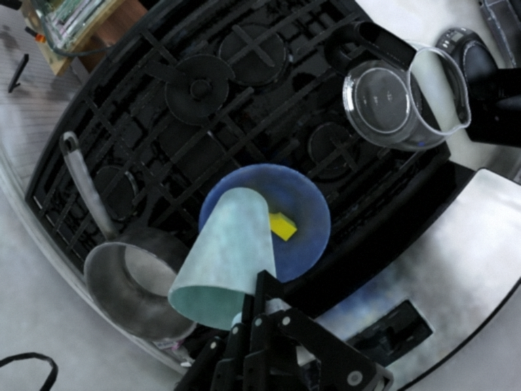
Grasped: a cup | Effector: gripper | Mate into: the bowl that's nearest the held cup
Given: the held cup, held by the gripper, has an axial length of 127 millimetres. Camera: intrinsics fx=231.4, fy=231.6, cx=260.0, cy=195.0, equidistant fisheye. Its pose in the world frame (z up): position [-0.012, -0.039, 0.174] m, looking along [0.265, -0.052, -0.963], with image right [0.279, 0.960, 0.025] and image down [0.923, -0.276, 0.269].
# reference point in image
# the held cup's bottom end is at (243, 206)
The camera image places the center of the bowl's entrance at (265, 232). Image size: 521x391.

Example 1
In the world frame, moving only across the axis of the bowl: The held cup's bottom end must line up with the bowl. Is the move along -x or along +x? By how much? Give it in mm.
44 mm +x
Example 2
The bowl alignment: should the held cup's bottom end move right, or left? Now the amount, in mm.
26 mm right
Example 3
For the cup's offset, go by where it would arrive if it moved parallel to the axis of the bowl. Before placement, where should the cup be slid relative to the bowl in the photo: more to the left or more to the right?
It should be slid more to the right.
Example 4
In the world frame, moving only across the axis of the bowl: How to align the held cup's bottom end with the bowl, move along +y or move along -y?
+y
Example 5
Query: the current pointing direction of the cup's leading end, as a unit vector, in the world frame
[-0.34, 0.20, -0.92]
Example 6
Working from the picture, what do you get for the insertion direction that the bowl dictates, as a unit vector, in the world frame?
[0.00, 0.00, -1.00]
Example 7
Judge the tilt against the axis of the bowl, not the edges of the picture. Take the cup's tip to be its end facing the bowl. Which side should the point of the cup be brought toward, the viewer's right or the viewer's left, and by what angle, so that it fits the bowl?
The viewer's left, 6°
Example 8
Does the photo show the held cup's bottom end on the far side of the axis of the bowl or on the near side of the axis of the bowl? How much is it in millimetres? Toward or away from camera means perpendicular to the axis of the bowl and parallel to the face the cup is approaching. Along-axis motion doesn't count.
39 mm to the near side
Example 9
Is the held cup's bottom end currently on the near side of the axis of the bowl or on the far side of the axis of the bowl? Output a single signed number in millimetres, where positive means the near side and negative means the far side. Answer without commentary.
39
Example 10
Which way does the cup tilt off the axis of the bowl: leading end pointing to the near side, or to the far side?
Near side
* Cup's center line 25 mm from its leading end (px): (240, 221)
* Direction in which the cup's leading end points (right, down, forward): [0.08, -0.61, 0.79]
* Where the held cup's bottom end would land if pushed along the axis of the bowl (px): (243, 202)
